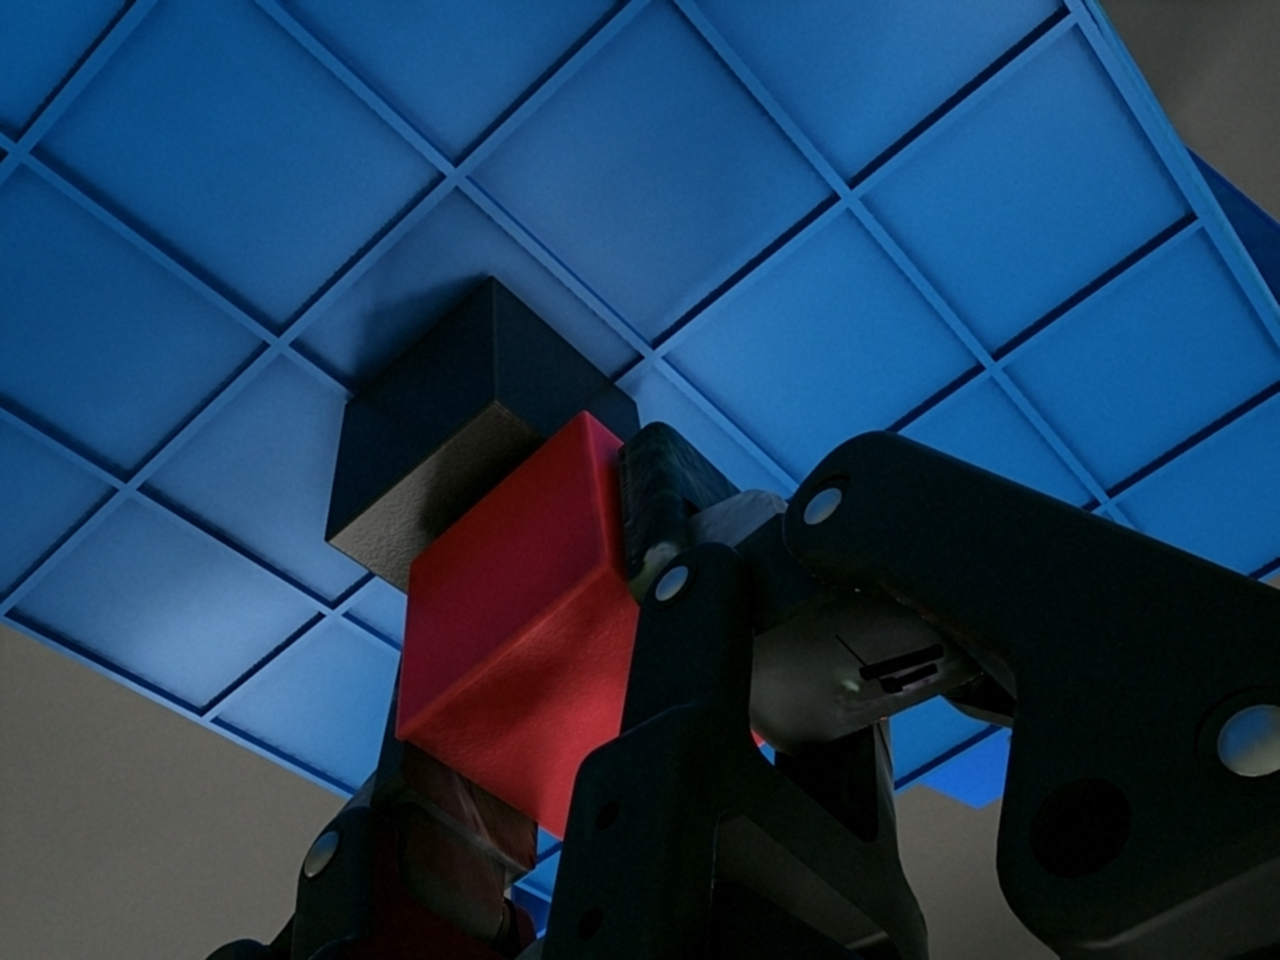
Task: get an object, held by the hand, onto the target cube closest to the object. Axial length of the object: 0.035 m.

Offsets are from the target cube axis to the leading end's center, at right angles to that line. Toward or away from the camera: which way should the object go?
Toward the camera
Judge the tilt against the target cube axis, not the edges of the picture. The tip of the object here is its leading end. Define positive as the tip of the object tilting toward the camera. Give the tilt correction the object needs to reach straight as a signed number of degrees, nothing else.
6
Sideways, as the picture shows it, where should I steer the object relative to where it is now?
Further left
